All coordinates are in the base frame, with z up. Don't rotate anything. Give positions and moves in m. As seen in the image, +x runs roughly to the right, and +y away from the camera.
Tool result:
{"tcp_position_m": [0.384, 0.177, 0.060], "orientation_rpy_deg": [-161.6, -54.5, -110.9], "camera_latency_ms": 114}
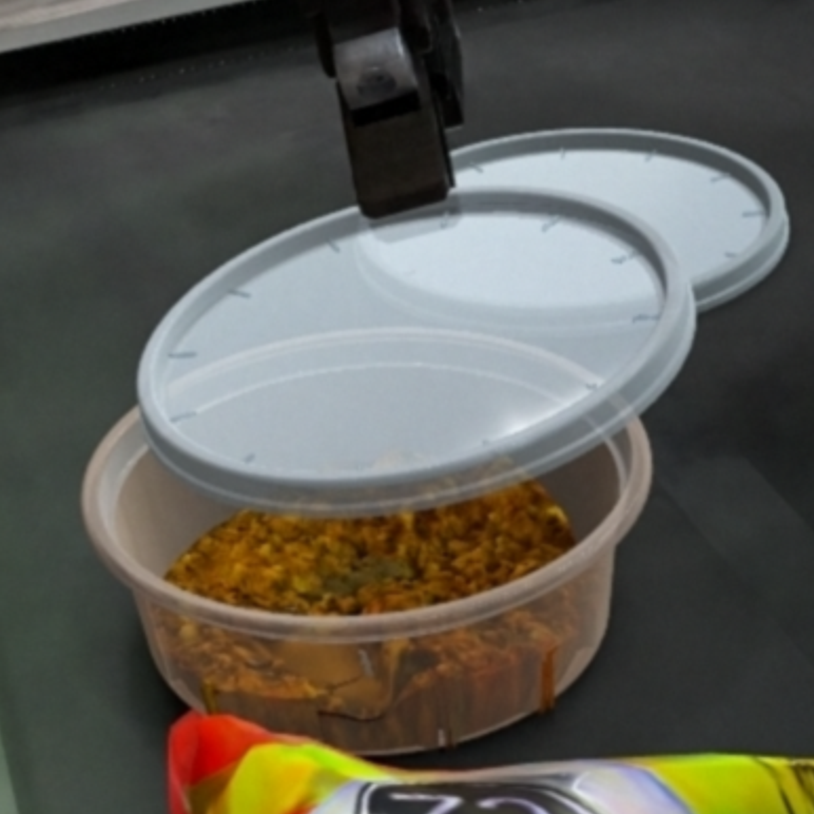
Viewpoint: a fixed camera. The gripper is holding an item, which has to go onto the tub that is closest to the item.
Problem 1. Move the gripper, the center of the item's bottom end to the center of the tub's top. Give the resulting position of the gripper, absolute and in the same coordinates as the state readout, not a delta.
[0.370, 0.153, 0.049]
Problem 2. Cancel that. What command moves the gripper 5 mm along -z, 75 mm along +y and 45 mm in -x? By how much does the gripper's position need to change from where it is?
[-0.045, 0.075, -0.005]
